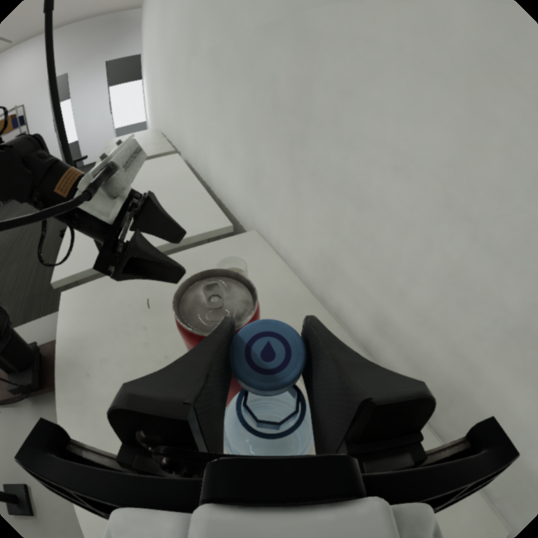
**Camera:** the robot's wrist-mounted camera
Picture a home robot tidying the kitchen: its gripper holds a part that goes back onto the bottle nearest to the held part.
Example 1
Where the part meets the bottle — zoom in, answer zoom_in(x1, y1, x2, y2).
zoom_in(180, 280, 380, 480)
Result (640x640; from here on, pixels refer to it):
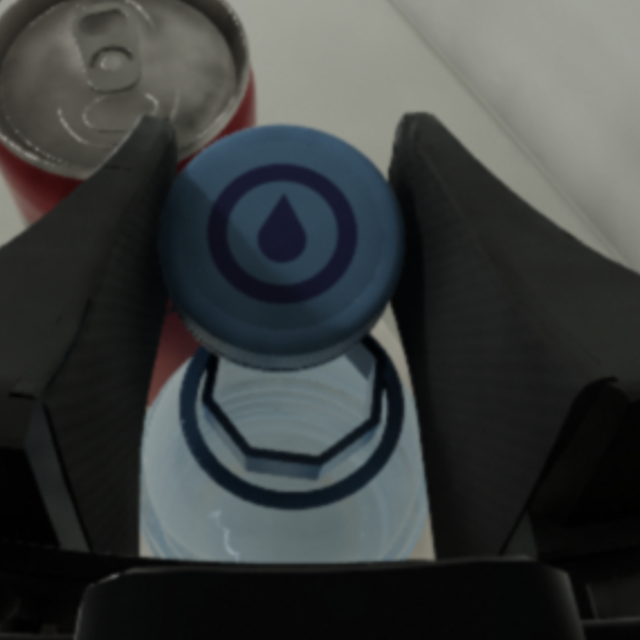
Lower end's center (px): [279, 261]
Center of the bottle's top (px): [294, 378]
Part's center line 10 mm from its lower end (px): [281, 239]
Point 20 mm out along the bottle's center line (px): [301, 323]
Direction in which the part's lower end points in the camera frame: [-0.03, 0.60, 0.80]
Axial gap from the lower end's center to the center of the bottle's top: 6.3 mm
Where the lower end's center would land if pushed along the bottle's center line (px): [278, 280]
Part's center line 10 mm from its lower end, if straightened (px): [281, 226]

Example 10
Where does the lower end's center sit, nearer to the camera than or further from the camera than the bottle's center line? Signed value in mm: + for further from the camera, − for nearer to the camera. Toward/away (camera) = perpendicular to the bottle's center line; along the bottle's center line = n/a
14.8

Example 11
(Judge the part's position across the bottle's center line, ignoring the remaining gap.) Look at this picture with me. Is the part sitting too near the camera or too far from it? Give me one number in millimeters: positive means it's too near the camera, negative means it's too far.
-14.8 mm

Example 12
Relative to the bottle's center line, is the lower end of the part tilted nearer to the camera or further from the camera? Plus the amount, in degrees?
Further, 11.0 degrees

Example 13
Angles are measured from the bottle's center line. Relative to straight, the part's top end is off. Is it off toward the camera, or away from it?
toward

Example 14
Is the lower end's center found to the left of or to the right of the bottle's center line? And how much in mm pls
Left, 3.3 mm
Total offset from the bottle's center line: 15.2 mm
